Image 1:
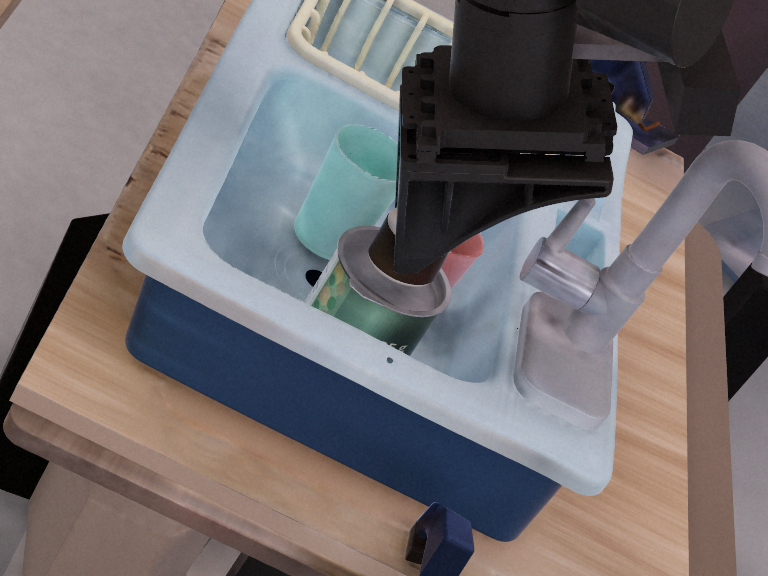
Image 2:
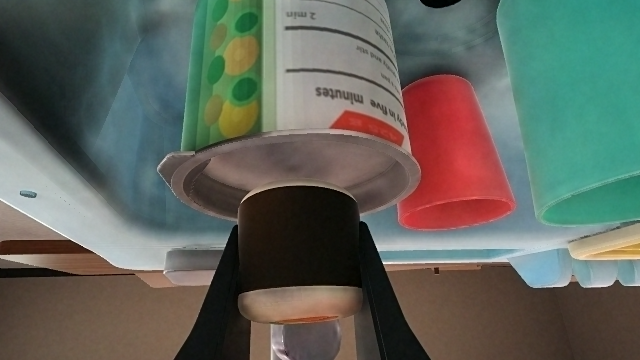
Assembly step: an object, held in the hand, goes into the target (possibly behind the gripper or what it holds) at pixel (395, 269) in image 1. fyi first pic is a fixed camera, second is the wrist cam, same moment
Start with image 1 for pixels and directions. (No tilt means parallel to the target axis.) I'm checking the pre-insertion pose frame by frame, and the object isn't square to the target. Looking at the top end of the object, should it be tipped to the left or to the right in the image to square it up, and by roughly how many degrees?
To the right, about 2°

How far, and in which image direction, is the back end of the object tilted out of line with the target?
2° to the left
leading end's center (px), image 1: (398, 269)
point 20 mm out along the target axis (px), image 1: (412, 242)
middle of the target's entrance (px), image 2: (299, 192)
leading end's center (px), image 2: (298, 197)
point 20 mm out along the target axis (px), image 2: (301, 264)
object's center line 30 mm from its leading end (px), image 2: (302, 309)
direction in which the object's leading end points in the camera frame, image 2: [-0.06, -0.91, 0.42]
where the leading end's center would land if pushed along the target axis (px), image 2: (298, 194)
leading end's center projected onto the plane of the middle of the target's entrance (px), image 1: (397, 270)

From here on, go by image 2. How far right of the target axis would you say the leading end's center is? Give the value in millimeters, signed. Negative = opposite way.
0

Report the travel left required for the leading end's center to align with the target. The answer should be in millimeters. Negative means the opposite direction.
0
